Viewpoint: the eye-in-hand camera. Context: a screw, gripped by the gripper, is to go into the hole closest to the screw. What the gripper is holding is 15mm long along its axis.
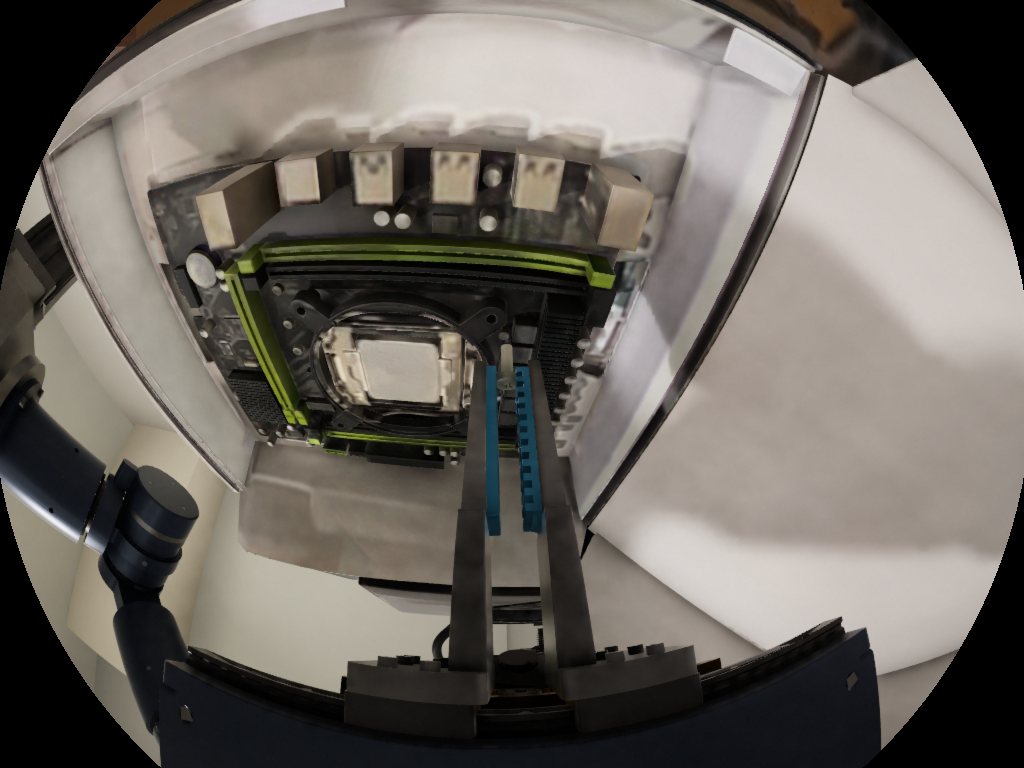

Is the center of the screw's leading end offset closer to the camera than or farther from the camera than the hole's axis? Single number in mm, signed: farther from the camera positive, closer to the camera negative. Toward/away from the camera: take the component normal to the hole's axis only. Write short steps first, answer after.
Leading end at (506, 346), hole at (491, 319)
Gap along the axis ≈ 17.8 mm
Pushed straight in, it lands at (505, 314)
Its miss has a component of 4.7 px closer to the camera
Scale that way ≈ 2.09 px/mm
Offset = 4.7 / 2.09 = 2.2 mm
=> -2.2
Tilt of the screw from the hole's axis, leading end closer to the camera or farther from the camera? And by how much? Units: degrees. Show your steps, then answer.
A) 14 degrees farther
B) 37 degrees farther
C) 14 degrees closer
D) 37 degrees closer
If it were straight, the screw would be seen about 42° from end-on
It's seen about 56° from end-on
Its rear end leans 56 - 42 = 14° farther from the camera, so its leading end points closer to the camera
=> C
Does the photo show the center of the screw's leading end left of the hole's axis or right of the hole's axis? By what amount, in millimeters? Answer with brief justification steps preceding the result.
Leading end at (506, 346), hole at (491, 319)
Gap along the axis ≈ 17.8 mm
Pushed straight in, it lands at (505, 314)
Its miss has a component of 14.3 px right
Scale that way ≈ 2.64 px/mm
Offset = 14.3 / 2.64 = 5.4 mm
=> 5.4 mm right
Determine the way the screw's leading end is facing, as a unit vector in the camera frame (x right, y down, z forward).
[-0.03, -0.88, 0.47]
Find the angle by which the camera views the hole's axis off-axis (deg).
37
